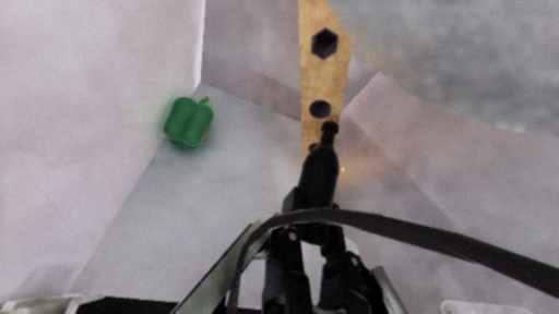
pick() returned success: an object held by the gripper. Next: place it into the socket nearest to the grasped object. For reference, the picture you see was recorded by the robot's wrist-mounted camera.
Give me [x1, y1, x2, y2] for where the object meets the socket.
[260, 70, 390, 200]
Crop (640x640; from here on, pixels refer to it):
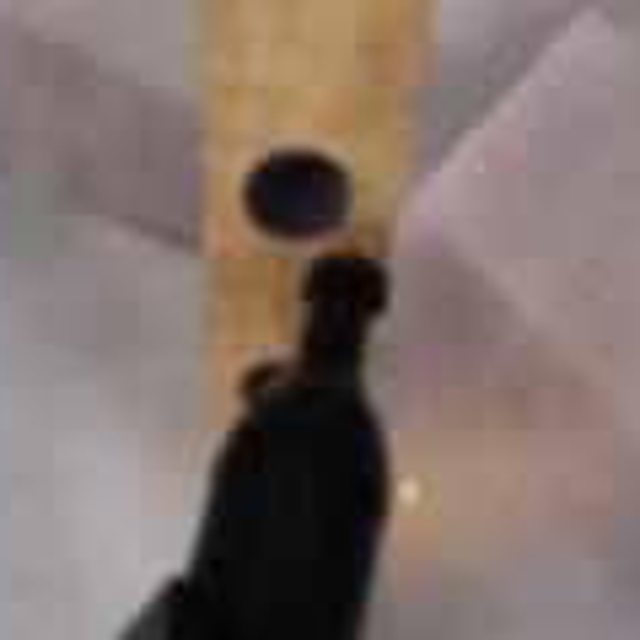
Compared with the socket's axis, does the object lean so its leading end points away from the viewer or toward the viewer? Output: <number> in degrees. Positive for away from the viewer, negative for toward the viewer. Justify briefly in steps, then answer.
Leading end at (347, 276)
50 mm back along its center line: (294, 504)
If it were straight, that would be at (327, 474)
The difference has a component of 42.9 px away from the viewer
At about 3.51 px/mm, that's 42.9 / 3.51 = 12.2 mm
Its back end leans asin(12.2 / 50) = 14° that way, so its leading end points toward the viewer
Final answer: -14
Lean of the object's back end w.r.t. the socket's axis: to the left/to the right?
Left
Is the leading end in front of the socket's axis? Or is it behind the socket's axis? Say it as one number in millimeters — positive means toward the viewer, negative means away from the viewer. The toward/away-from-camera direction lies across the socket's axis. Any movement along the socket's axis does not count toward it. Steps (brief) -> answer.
Leading end at (347, 276), socket at (295, 196)
Gap along the axis ≈ 13.0 mm
Pushed straight in, it lands at (351, 236)
Its miss has a component of 35.0 px away from the viewer
Scale that way ≈ 4.05 px/mm
Offset = 35.0 / 4.05 = 8.6 mm
Final answer: -8.6
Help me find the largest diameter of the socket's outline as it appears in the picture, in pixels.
100 px
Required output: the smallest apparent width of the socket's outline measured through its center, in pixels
83 px
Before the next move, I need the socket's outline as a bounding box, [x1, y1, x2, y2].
[246, 153, 346, 236]
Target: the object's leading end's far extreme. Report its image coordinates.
(343, 301)
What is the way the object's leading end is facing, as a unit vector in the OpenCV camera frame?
[0.29, -0.88, 0.38]
